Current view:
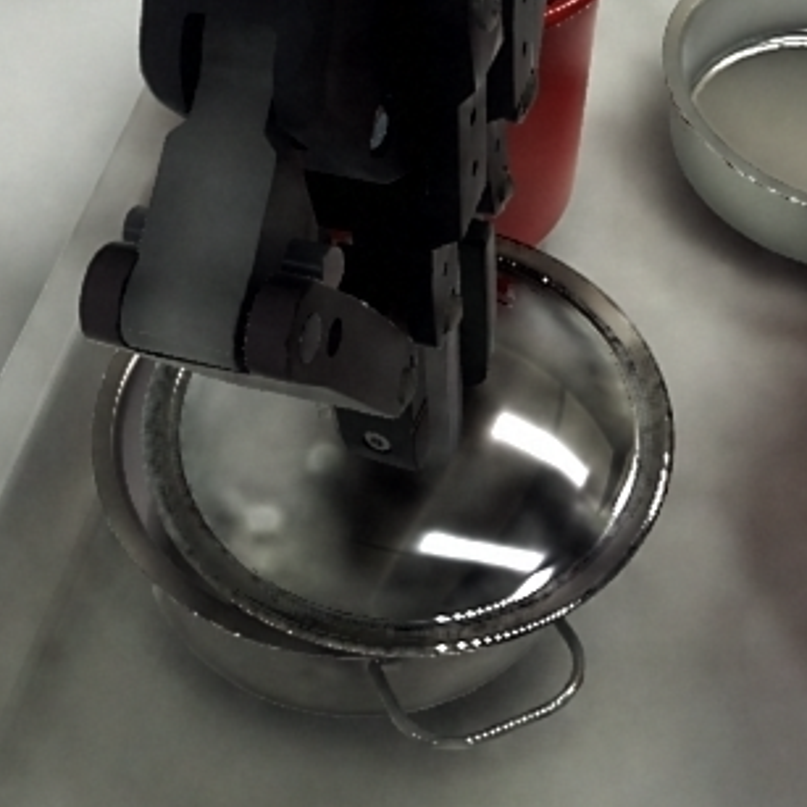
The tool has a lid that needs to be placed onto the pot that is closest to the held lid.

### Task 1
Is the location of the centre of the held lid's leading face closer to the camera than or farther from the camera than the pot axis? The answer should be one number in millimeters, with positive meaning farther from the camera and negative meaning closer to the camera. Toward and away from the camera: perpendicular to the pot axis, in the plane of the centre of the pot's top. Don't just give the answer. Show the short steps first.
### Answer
Leading end at [410, 423], pot at [364, 417]
Gap along the axis ≈ 4.2 mm
Pushed straight on, it lands at [410, 436]
Its miss has a component of 18.6 px closer to the camera
Scale that way ≈ 4.4 px/mm
Offset = 18.6 / 4.4 = 4.2 mm
Answer: -4.2
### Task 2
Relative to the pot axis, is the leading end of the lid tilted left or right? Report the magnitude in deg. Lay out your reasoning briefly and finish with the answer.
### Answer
Leading end at [410, 423]
10 mm back along its center line: [412, 390]
If it were straight, that would be at [411, 390]
The difference has a component of 0.5 px right
At about 5.64 px/mm, that's 0.5 / 5.64 = 0.1 mm
Its back end leans asin(0.1 / 10) = 1° that way, so its leading end points left
Answer: 1° left
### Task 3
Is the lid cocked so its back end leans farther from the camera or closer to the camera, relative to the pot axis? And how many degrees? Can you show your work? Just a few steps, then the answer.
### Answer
If it were straight, the lid would be seen about 35° from end-on
It's seen about 35° from end-on
Its back end leans 35 - 35 = 0°
Answer: 0°
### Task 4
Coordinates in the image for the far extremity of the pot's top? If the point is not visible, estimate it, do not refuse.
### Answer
[366, 221]
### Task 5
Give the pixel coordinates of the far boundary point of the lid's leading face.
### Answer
[408, 248]
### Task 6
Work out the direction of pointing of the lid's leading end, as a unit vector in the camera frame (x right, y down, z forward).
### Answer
[-0.10, 0.60, 0.80]
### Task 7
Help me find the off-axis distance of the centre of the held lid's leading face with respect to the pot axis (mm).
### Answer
9.6
